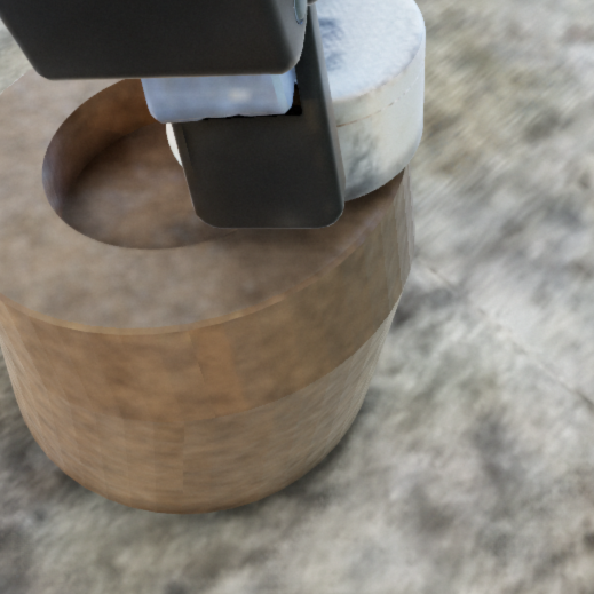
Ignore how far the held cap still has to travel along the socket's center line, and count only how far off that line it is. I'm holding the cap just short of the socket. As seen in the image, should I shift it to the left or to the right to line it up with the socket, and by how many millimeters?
To the left, 19.5 mm
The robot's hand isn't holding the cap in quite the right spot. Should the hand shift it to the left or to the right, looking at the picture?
It should shift it to the left.
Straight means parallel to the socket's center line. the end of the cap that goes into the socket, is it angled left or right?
left
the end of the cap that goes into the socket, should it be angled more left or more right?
right
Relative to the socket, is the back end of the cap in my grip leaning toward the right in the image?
Yes
